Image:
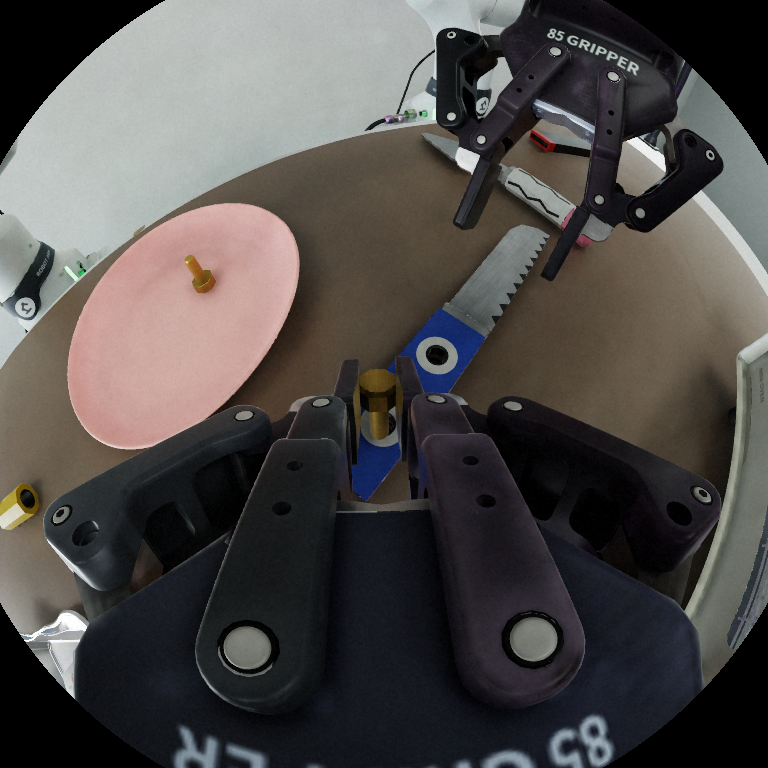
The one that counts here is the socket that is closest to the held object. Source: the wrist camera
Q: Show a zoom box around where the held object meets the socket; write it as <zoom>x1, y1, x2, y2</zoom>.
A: <zoom>340, 380, 450, 490</zoom>
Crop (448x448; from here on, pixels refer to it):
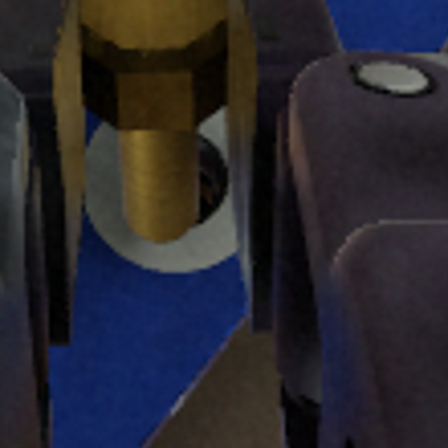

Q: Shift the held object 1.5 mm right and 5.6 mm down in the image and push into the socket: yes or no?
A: No. That move goes the wrong way. Tilt the held object's rear end 28.3° down in the image, pivoting on its lower end. Move the held object 1.5 mm right and 5.6 mm up in the image. Then slide it straight in.

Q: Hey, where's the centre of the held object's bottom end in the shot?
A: [162, 222]

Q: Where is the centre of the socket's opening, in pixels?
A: [175, 178]

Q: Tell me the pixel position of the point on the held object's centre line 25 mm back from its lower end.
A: [154, 48]

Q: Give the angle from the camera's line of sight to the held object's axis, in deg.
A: 40.4°

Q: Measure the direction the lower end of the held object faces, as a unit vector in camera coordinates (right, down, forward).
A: [0.02, 0.76, 0.64]

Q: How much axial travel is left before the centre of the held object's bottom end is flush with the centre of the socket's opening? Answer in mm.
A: Hard to tell when looking along the axis: probably 0 to 7 mm. A side view would help.

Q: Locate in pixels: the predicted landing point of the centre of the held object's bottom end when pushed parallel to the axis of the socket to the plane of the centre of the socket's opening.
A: [162, 227]

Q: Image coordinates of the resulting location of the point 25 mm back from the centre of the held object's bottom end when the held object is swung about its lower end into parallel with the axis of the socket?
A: [162, 162]
